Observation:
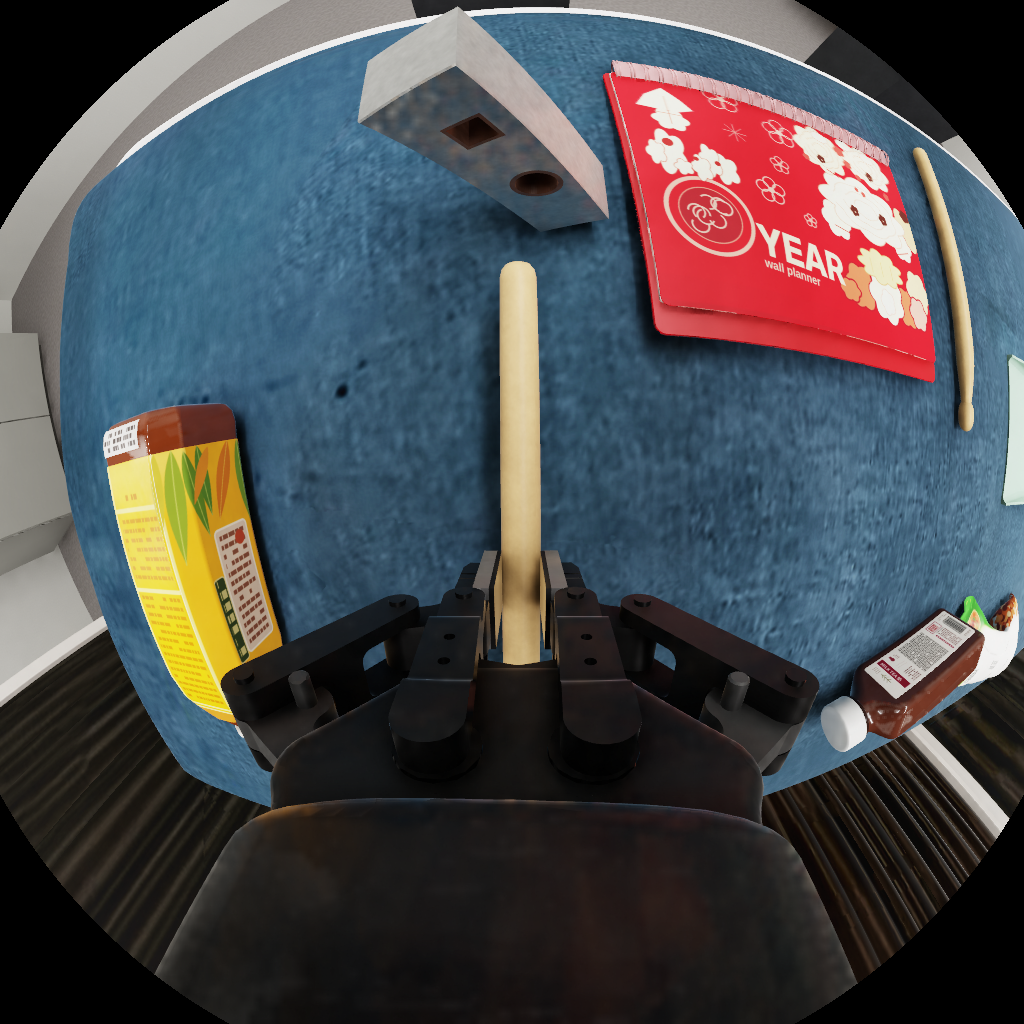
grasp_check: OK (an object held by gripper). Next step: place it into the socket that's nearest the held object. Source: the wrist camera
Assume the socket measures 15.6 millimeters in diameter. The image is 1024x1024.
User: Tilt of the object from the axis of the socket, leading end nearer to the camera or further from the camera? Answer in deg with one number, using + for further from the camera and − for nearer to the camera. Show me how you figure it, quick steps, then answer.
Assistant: If it were straight, the object would be seen about 69° from end-on
It's seen about 68° from end-on
Its rear end leans 69 - 68 = 1° nearer to the camera, so its leading end points further from the camera
Answer: 1
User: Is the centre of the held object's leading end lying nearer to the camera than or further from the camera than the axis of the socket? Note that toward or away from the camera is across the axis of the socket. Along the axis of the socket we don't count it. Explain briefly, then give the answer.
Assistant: Leading end at (517, 263), socket at (536, 183)
Gap along the axis ≈ 30.1 mm
Pushed straight in, it lands at (514, 195)
Its miss has a component of 10.5 px further from the camera
Scale that way ≈ 1.28 px/mm
Offset = 10.5 / 1.28 = 8.2 mm
Answer: Further
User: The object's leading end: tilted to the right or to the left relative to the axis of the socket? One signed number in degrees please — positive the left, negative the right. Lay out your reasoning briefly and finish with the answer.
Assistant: Leading end at (517, 263)
50 mm back along its center line: (519, 395)
If it were straight, that would be at (523, 395)
The difference has a component of 3.6 px to the left
At about 2.83 px/mm, that's 3.6 / 2.83 = 1.3 mm
Its rear end leans asin(1.3 / 50) = 1° that way, so its leading end points to the right
Answer: -1
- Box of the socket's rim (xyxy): [514, 173, 558, 194]
